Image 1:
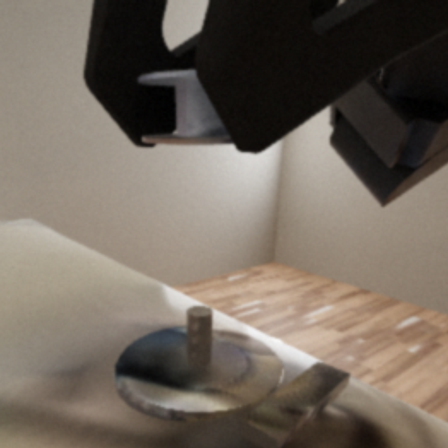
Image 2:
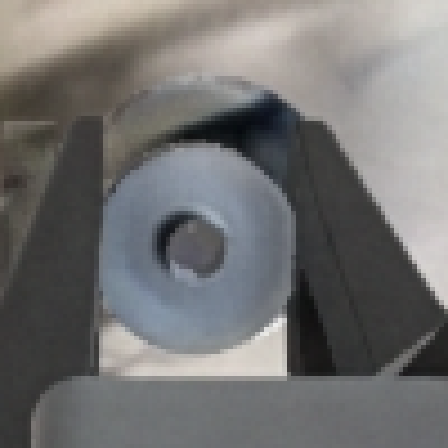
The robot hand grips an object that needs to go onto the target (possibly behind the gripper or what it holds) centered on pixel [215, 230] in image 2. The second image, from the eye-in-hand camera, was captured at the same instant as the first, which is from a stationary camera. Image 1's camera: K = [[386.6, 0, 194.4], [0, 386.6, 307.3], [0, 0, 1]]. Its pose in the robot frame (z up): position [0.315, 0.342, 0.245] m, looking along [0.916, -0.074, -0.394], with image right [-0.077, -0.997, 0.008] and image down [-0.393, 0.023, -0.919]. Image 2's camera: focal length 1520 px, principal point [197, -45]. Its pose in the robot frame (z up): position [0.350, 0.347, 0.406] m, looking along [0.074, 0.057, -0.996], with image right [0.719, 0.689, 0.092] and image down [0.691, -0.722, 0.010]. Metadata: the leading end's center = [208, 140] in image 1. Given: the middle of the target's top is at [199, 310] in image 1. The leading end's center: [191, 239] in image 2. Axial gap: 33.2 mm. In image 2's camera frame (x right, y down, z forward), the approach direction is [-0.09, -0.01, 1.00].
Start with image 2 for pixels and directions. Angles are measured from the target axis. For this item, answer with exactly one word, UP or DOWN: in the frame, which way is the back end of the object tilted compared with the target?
UP

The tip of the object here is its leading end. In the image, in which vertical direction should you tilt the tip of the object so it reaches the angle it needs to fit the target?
Up

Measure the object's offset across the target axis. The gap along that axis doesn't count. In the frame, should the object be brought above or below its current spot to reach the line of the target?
Below

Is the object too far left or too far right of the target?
left

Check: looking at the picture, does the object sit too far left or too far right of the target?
Too far left
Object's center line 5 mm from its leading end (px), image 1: [208, 104]
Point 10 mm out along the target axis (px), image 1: [200, 265]
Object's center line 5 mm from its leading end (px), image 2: [195, 246]
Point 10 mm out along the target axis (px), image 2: [223, 245]
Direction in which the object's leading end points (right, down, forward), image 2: [-0.07, 0.05, 1.00]
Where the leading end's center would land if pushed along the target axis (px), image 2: [168, 189]
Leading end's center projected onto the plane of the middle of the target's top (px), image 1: [204, 327]

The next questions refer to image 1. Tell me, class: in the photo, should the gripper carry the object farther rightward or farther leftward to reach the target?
It should carry it farther leftward.

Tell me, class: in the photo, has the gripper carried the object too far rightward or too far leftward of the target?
It has carried it too far rightward.
